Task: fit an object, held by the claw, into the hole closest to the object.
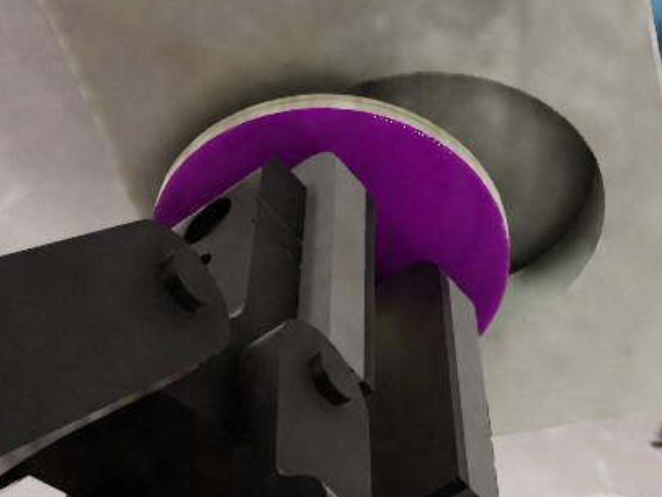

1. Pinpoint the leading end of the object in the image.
(329, 243)
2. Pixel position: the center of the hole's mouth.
(424, 216)
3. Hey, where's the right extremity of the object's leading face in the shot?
(509, 245)
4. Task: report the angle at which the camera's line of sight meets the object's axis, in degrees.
36 degrees
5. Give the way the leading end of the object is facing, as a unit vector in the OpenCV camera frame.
[0.08, -0.52, 0.85]
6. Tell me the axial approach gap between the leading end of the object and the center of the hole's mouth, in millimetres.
5 mm
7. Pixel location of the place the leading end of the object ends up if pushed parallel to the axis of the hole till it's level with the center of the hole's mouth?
(330, 215)
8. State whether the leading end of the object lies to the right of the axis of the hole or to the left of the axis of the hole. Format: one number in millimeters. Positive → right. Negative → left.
-11
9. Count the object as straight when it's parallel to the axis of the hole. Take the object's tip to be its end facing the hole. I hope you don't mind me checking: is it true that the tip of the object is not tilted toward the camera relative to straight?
Yes
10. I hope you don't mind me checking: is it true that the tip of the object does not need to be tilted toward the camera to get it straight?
No
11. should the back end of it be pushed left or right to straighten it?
right
